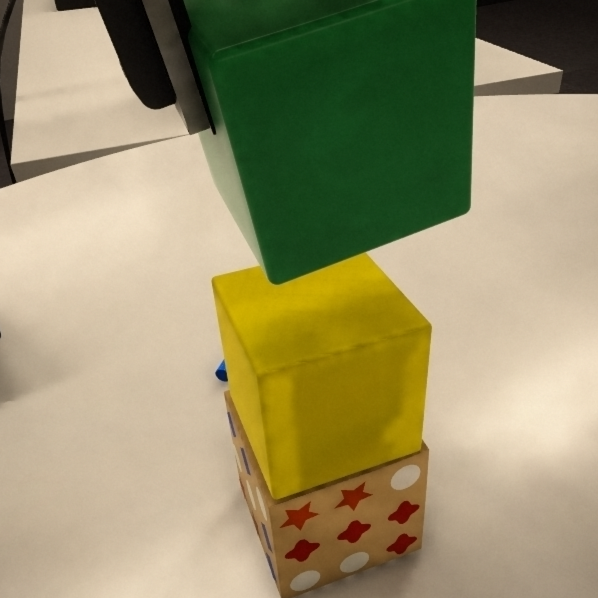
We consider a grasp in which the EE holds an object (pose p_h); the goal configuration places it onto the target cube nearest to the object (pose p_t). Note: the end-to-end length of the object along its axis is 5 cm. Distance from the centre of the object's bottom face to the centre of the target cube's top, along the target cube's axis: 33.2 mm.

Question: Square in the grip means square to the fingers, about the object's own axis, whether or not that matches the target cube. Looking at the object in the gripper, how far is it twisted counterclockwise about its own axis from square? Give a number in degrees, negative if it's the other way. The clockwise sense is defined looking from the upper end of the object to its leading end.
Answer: +2
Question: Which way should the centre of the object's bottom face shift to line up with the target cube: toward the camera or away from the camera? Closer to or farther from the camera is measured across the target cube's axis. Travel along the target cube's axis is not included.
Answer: Away
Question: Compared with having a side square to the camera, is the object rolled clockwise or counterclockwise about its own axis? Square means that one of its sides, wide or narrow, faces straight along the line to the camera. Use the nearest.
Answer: Counterclockwise
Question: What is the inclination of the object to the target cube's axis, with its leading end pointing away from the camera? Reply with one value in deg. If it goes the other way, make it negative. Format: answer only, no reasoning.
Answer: +7
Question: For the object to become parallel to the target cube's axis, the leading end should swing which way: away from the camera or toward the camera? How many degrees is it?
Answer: Toward, 7°
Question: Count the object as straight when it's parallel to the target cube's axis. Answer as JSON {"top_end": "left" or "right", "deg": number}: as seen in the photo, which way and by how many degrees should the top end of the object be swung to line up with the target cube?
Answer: {"top_end": "right", "deg": 7}
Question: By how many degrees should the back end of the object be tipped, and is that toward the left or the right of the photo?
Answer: 7°, toward the right.
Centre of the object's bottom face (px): x=333, y=199
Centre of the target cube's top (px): x=314, y=298
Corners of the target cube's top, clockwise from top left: x=208, y=275, x=357, y=240, x=435, y=324, x=257, y=375
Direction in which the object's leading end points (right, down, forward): [0.16, 0.71, 0.69]
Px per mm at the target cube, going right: 3.5
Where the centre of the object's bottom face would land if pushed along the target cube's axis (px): x=335, y=308
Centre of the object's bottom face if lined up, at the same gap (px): x=308, y=190
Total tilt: 10°
